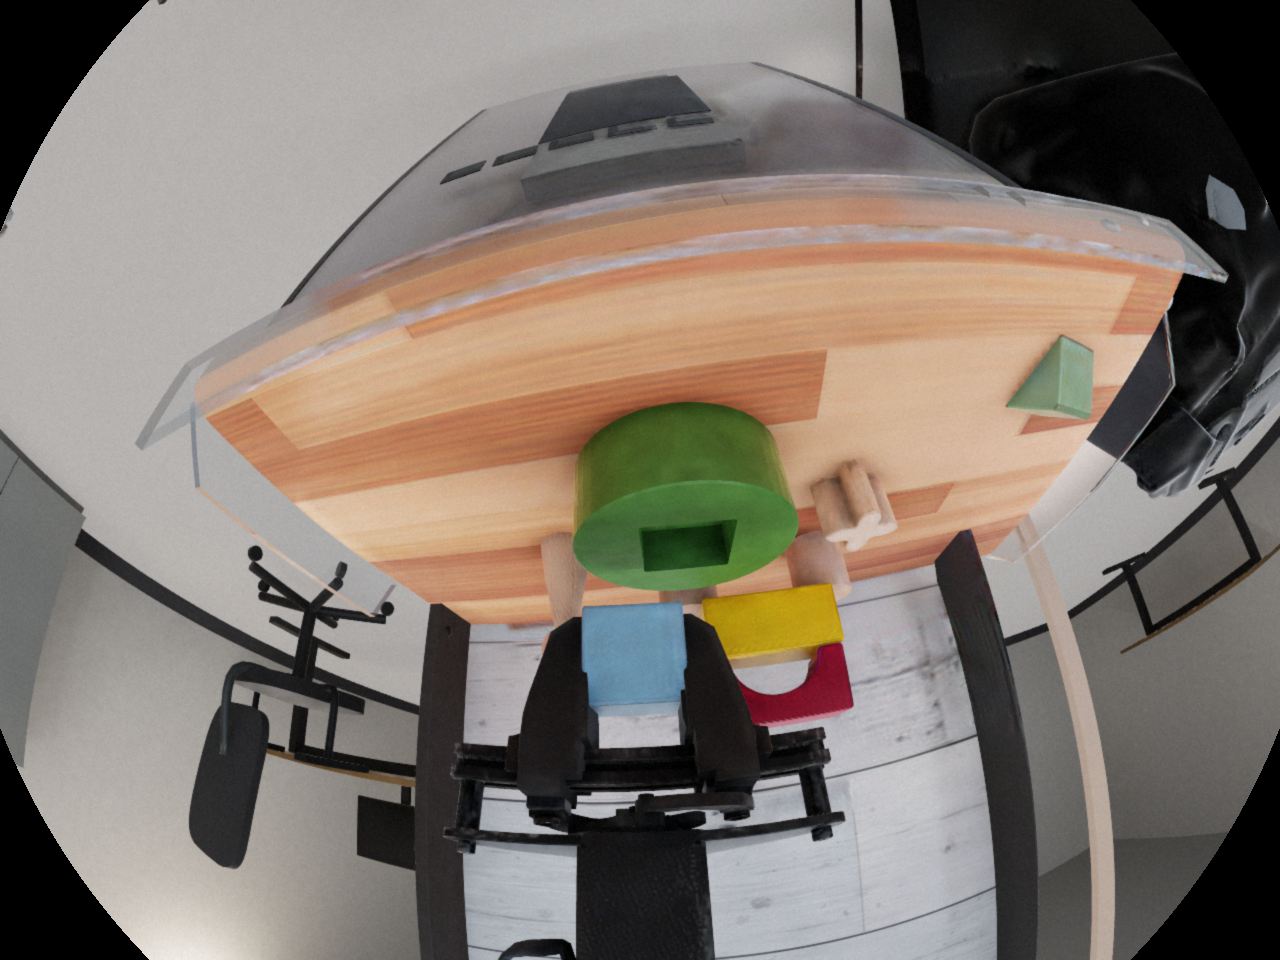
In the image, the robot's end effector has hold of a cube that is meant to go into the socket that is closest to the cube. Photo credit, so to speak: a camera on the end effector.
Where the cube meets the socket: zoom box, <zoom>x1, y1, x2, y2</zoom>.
<zoom>440, 460, 780, 800</zoom>
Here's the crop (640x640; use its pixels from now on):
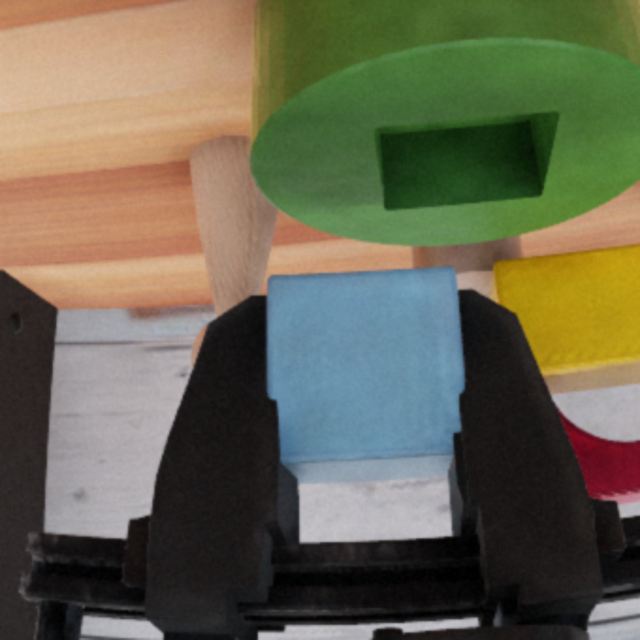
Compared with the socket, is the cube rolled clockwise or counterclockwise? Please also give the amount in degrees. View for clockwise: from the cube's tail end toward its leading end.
clockwise, 2°
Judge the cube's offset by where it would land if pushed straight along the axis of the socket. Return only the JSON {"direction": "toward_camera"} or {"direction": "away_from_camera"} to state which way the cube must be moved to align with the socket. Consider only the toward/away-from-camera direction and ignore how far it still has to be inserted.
{"direction": "away_from_camera"}
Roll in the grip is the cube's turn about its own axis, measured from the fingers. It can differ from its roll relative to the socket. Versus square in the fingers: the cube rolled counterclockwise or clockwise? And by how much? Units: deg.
0°
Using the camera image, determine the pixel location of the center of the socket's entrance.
(465, 165)
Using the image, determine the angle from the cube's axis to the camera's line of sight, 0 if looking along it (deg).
71°
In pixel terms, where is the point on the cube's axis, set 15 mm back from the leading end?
(369, 387)
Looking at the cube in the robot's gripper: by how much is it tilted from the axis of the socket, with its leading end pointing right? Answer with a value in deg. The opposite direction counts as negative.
1
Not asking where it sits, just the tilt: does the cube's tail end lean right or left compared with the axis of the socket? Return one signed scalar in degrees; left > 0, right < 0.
1
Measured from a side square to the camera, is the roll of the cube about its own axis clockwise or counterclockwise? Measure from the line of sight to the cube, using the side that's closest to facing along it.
counterclockwise
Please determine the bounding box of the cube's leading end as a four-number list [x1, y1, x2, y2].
[266, 263, 455, 330]
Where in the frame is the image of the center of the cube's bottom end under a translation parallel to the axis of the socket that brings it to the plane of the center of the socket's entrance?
(358, 167)
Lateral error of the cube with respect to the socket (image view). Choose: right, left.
Left
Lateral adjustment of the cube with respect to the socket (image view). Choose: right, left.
Right
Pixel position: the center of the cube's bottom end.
(365, 300)
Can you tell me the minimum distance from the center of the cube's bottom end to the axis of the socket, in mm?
19.6 mm
